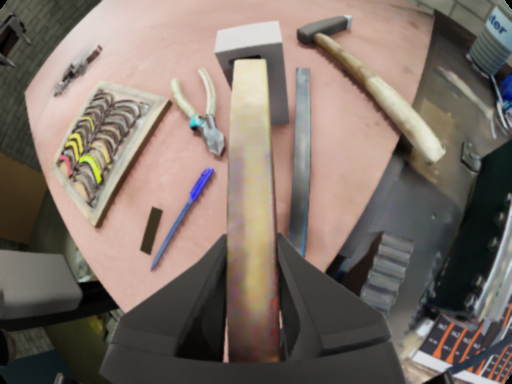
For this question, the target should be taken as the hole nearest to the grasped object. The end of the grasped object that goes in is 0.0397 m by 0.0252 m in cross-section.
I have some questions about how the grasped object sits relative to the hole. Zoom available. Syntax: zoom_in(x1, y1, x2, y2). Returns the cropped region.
zoom_in(130, 30, 380, 280)
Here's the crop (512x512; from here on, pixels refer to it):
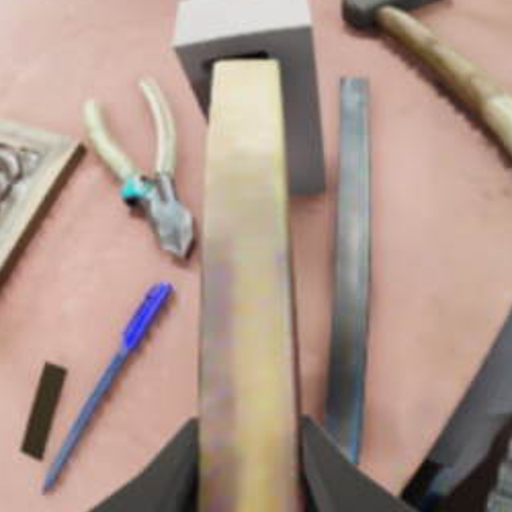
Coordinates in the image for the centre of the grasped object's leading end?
(247, 95)
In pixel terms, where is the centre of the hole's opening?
(243, 89)
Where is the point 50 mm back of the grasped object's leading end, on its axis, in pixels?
(248, 186)
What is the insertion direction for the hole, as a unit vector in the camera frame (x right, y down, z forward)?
[-0.03, -0.97, 0.23]
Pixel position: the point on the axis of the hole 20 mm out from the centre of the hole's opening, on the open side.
(243, 123)
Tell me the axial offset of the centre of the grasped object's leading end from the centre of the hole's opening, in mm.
7.7 mm
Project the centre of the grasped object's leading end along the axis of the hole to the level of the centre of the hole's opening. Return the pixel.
(247, 83)
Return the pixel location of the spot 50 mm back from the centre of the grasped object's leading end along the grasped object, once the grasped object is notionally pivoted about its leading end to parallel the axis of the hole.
(249, 195)
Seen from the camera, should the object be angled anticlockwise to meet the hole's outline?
Yes
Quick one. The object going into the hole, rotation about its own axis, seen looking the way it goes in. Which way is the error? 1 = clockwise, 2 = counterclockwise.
1
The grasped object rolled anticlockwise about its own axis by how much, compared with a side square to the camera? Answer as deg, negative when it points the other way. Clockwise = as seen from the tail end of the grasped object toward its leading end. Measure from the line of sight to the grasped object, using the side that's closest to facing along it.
+1
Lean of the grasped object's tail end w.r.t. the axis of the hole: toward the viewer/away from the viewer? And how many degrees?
Toward, 6°
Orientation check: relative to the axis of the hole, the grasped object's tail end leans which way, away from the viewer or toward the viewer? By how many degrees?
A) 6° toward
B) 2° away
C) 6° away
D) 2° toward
A
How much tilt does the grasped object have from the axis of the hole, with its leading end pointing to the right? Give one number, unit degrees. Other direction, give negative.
+1
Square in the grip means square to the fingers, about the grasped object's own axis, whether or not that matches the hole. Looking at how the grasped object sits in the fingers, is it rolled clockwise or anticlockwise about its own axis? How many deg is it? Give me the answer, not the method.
0°
